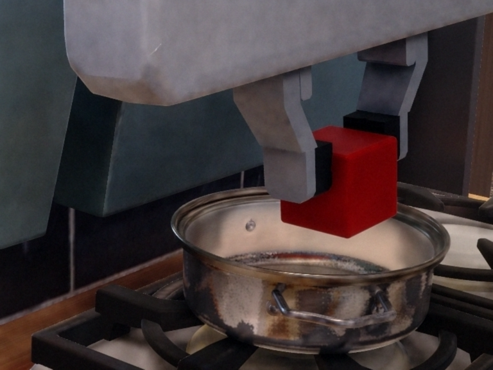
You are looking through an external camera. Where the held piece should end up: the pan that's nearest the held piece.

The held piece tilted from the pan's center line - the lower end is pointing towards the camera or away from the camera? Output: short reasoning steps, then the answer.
If it were straight, the held piece would be seen about 72° from end-on
It's seen about 70° from end-on
Its top leans 72 - 70 = 2° towards the camera, so its lower end points away from the camera
So: away
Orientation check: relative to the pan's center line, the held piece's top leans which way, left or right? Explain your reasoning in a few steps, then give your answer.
Lower end at (339, 219)
20 mm back along its center line: (338, 164)
If it were straight, that would be at (343, 164)
The difference has a component of 5.4 px left
At about 2.93 px/mm, that's 5.4 / 2.93 = 1.8 mm
Its top leans asin(1.8 / 20) = 5° that way, so its lower end points right
So: left
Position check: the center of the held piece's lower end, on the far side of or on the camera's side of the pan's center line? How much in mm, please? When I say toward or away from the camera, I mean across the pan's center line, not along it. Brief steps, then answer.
Lower end at (339, 219), pan at (310, 225)
Gap along the axis ≈ 4.7 mm
Pushed straight in, it lands at (337, 232)
Its miss has a component of 4.3 px towards the camera
Scale that way ≈ 0.88 px/mm
Offset = 4.3 / 0.88 = 4.9 mm
So: 4.9 mm to the camera's side
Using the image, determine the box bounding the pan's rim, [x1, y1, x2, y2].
[176, 187, 446, 274]
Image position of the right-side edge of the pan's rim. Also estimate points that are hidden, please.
(445, 237)
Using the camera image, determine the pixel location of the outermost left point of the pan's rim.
(177, 214)
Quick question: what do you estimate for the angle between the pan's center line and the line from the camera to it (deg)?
72
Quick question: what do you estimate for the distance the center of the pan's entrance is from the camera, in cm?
38.2 cm
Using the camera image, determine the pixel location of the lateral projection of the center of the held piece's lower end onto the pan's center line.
(311, 213)
